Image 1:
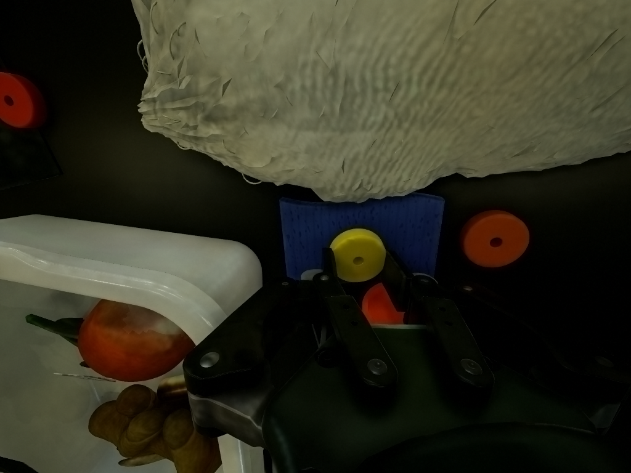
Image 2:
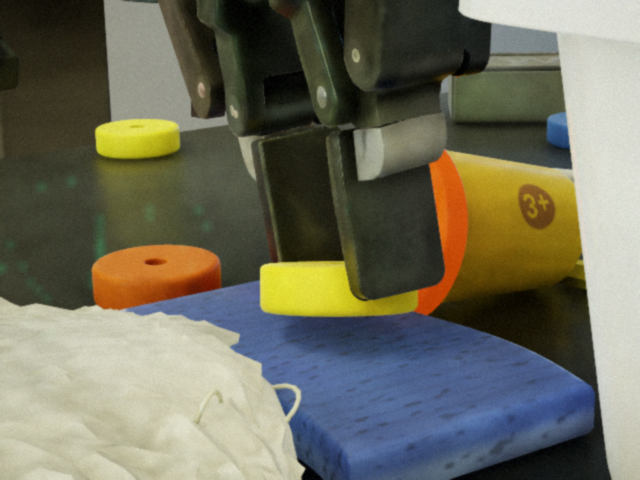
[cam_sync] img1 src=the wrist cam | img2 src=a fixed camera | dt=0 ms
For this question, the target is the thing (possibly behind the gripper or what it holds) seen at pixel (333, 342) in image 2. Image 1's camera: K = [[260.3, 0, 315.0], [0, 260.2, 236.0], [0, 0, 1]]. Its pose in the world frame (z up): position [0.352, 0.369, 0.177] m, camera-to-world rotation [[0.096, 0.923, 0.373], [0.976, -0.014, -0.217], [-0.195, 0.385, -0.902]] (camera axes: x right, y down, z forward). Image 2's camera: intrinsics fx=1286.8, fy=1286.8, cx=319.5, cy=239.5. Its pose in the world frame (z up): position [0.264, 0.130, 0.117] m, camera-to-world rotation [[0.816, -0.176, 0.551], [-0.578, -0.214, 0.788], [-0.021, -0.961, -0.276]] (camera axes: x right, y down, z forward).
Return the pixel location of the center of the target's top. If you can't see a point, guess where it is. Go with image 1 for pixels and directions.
(356, 244)
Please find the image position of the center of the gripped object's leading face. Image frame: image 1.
(355, 251)
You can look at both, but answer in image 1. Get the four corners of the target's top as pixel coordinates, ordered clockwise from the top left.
(274, 201), (445, 193), (436, 287), (288, 283)
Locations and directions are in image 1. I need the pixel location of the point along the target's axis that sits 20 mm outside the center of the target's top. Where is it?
(354, 258)
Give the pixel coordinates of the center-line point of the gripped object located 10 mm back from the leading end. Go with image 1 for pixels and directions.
(358, 260)
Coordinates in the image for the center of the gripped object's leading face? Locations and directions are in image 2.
(338, 310)
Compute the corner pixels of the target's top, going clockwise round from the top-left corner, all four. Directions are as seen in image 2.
(100, 311), (317, 262), (609, 377), (359, 462)
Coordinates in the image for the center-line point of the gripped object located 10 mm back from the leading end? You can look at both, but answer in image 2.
(338, 267)
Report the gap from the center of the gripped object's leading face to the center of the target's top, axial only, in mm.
7.3 mm
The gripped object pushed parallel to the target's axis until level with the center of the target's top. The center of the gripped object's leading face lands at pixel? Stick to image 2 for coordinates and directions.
(339, 340)
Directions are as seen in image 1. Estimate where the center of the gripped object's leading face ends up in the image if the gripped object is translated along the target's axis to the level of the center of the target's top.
(356, 246)
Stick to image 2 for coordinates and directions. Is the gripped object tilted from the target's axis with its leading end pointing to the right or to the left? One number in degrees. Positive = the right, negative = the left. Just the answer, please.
-1
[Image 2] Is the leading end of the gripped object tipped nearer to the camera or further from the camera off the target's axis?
Nearer
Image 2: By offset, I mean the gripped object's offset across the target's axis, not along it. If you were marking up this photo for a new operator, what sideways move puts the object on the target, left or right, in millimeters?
Left, 1.3 mm
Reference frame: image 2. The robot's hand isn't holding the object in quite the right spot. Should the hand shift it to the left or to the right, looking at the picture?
It should shift it to the left.
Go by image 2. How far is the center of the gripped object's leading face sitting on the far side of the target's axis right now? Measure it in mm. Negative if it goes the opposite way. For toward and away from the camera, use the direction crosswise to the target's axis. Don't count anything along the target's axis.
0.9
